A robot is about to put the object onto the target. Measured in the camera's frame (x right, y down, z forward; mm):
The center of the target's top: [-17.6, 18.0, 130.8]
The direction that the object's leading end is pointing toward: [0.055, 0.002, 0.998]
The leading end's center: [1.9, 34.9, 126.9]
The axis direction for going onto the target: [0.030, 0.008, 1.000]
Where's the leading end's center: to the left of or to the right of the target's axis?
right
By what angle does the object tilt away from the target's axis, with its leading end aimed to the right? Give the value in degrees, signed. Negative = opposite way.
1
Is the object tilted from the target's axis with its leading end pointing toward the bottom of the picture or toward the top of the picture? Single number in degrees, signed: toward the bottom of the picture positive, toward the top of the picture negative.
0
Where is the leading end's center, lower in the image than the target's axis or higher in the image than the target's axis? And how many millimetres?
17 mm lower
